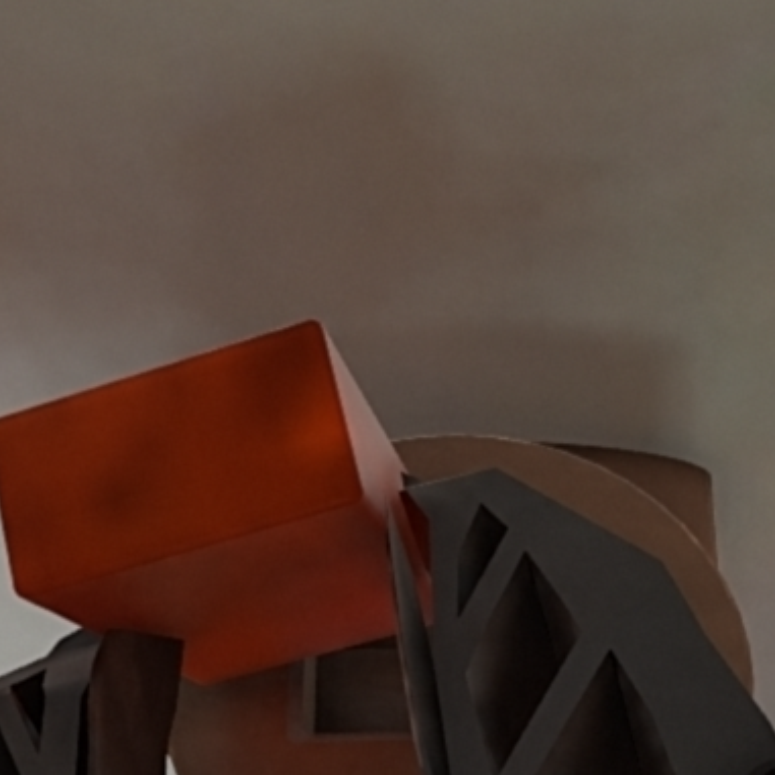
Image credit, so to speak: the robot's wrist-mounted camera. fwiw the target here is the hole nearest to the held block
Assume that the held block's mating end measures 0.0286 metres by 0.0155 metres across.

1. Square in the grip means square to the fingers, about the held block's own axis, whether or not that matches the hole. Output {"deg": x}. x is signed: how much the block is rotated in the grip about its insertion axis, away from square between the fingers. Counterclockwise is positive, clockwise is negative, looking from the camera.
{"deg": 3}

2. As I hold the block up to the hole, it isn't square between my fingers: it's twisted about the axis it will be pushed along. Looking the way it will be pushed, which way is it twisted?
Counterclockwise

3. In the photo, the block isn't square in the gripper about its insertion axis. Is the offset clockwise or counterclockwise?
Counterclockwise

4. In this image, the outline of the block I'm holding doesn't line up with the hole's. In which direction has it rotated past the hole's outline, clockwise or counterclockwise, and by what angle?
Counterclockwise, 12°.

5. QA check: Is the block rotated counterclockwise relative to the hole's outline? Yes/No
Yes

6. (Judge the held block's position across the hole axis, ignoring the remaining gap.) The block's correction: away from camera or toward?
Toward the camera.

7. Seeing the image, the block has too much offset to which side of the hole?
The left

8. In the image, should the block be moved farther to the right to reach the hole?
Yes

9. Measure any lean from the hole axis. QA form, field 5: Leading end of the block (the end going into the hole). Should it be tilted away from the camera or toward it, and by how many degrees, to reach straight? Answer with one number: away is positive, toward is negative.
-20°

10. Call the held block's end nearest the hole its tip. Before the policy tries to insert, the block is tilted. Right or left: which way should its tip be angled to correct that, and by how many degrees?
Left, 7 degrees

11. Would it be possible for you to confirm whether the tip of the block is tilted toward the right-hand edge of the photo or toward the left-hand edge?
It is tilted toward the right-hand edge.
